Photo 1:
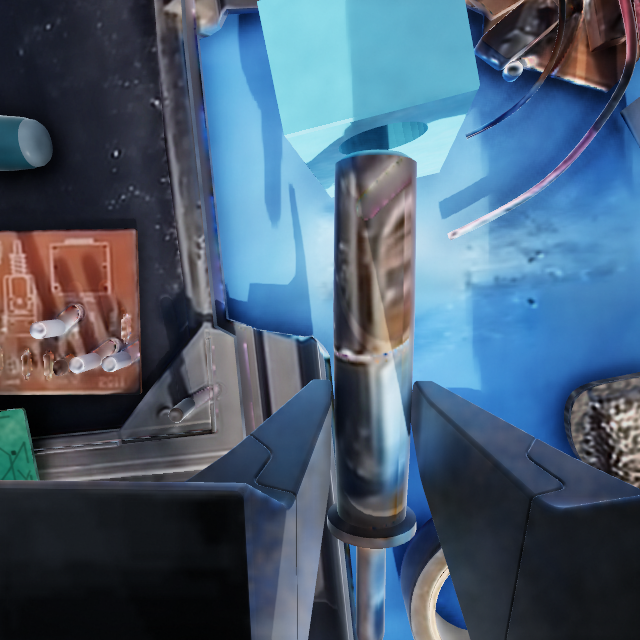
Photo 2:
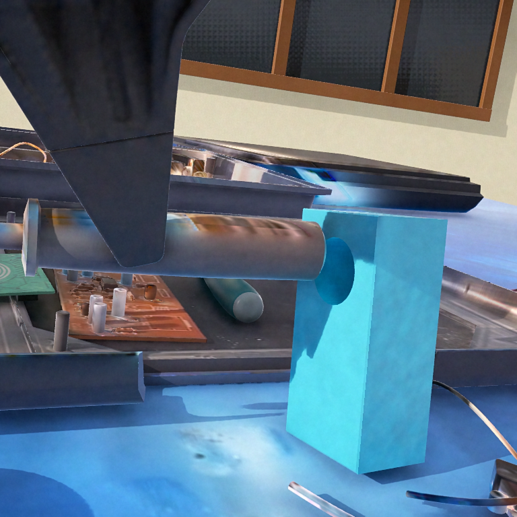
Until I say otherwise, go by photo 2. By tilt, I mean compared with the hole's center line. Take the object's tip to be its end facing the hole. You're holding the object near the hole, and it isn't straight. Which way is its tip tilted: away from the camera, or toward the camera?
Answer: toward
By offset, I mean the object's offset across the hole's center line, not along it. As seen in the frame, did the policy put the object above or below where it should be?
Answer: Above
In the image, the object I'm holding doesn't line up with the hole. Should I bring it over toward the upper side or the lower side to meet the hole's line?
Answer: lower
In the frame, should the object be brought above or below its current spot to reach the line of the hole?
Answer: Below
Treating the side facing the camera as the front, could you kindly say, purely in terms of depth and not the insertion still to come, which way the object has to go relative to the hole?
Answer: Toward the front
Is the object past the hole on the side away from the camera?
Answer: Yes
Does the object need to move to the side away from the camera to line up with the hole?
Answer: No
